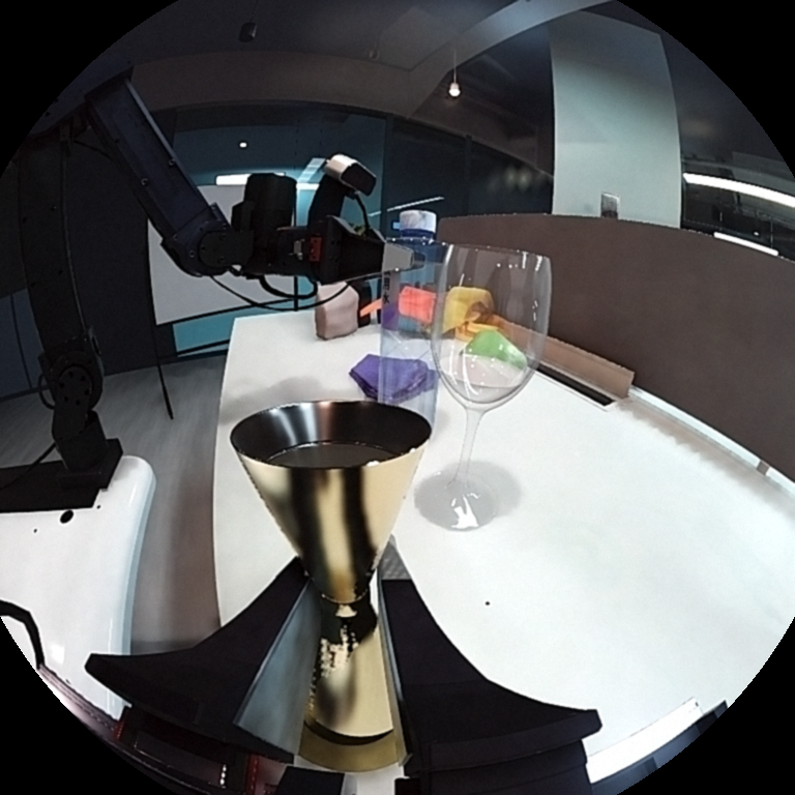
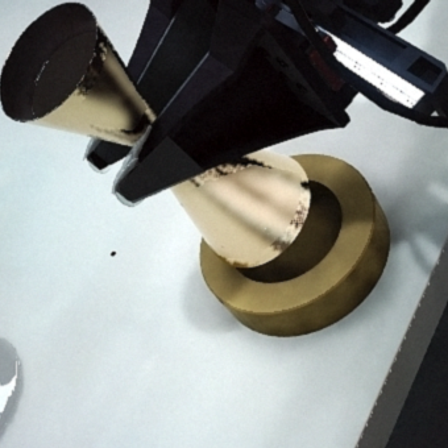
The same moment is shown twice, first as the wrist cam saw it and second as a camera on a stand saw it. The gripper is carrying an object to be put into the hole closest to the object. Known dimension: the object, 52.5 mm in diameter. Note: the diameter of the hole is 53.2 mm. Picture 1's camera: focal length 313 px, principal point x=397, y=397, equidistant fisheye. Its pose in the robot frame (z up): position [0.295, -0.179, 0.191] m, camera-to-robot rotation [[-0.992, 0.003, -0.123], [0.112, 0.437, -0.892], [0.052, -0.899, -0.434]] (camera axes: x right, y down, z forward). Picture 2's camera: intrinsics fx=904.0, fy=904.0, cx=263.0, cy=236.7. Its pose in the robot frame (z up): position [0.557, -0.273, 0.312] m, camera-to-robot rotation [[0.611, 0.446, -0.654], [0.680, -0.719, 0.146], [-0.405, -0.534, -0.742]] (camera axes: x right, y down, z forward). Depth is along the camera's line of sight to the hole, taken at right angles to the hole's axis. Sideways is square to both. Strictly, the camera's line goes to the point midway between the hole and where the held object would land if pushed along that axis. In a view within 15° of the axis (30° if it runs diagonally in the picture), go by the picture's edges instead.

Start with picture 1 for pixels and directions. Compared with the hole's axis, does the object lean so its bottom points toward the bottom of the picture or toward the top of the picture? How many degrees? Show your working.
Bottom at x=359, y=685
50 mm back along its center line: x=350, y=629
If it were straight, that would be at x=352, y=657
The difference has a component of 28.5 px toward the top of the picture
At about 2.65 px/mm, that's 28.5 / 2.65 = 10.8 mm
Its upper end leans asin(10.8 / 50) = 12° that way, so its bottom points toward the bottom of the picture
Answer: Down, 12°
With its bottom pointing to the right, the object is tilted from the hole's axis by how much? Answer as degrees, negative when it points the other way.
2
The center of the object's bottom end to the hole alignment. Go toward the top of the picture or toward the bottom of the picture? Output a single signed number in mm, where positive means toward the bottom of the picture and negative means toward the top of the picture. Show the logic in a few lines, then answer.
Bottom at x=359, y=685, hole at x=349, y=697
Gap along the axis ≈ 15.4 mm
Pushed straight in, it lands at x=360, y=691
Its miss has a component of 6.7 px toward the top of the picture
Scale that way ≈ 1.78 px/mm
Offset = 6.7 / 1.78 = 3.8 mm
Answer: 3.8
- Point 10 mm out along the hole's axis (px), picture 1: x=347, y=693
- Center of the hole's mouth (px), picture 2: x=283, y=229
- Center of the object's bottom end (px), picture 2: x=256, y=209
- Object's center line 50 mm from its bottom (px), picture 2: x=184, y=158
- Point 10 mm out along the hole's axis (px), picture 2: x=274, y=216
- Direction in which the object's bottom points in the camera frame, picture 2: [0.54, 0.36, 0.76]
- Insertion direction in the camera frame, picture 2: [0.41, 0.53, 0.74]
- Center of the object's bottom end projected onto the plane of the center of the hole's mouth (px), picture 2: x=271, y=229
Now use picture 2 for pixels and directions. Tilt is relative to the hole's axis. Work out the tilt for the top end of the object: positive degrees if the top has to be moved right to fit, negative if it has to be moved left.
+12°
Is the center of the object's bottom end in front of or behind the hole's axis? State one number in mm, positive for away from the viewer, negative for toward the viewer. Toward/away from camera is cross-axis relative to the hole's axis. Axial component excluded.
4.6
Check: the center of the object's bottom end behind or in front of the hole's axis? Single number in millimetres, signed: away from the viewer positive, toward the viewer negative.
4.6
